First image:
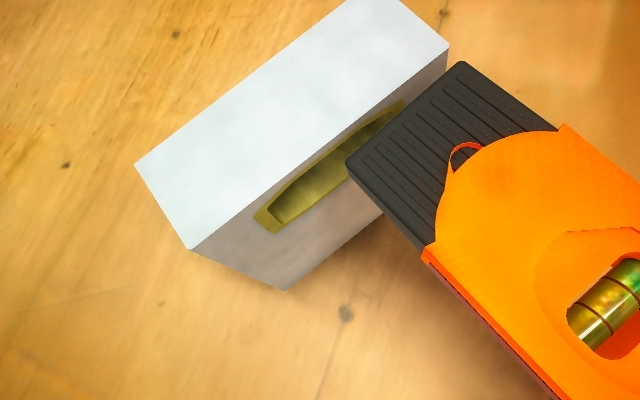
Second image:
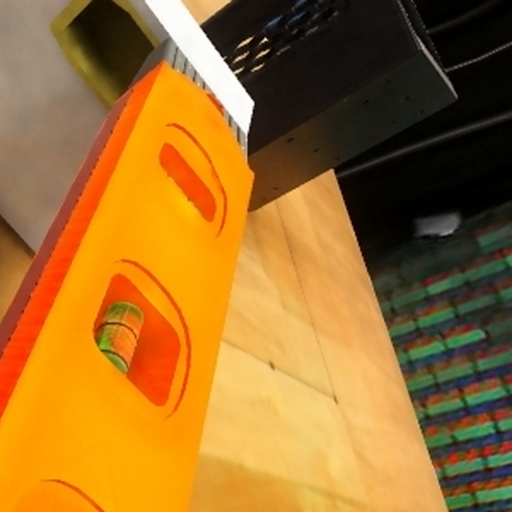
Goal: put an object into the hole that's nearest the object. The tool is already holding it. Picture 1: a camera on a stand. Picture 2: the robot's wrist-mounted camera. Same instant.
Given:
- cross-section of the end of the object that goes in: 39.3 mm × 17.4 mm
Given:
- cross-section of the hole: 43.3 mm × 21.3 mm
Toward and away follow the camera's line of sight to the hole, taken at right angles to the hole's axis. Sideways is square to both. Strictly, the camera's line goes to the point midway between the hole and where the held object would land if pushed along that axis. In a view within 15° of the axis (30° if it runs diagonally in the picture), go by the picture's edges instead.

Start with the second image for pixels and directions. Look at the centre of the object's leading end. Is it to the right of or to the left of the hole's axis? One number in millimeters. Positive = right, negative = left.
24.5
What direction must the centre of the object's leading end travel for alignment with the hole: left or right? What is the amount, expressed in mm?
24.5 mm left
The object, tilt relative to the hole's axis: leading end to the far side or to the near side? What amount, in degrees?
4.4° to the near side
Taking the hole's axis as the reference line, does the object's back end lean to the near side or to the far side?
Far side
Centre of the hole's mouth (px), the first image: (333, 170)
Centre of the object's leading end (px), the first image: (401, 115)
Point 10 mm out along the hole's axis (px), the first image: (355, 195)
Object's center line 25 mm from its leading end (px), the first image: (475, 185)
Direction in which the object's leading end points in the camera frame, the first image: [-0.64, -0.71, 0.30]
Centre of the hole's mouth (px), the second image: (125, 68)
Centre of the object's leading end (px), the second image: (199, 95)
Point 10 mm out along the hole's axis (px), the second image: (118, 78)
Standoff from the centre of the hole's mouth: 6.0 mm
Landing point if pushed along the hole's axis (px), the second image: (201, 88)
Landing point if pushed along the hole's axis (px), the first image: (386, 100)
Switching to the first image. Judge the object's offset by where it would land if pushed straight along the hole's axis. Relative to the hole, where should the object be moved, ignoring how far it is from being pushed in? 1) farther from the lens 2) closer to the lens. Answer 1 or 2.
1
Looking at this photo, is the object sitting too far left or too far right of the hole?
It's sitting too far right.
